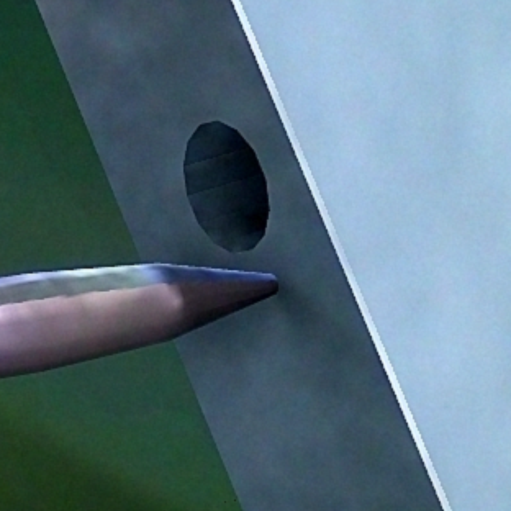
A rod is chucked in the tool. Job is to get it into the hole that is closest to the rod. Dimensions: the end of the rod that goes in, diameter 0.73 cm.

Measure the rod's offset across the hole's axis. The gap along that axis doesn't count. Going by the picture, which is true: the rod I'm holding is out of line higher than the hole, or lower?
lower

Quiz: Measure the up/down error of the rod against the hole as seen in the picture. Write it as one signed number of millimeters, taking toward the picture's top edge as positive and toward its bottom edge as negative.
-10 mm

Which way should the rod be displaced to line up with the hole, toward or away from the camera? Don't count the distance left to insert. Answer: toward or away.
away

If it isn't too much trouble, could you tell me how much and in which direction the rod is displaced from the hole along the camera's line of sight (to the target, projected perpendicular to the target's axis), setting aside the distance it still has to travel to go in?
3 mm toward the camera

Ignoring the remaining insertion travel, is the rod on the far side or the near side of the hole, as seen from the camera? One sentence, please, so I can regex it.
It is on the near side.

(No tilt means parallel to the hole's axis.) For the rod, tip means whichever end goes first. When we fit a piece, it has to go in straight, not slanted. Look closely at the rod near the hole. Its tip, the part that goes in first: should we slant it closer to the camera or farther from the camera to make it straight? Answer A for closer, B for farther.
B

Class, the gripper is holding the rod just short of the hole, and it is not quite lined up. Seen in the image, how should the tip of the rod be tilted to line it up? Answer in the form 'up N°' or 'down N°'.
up 7°
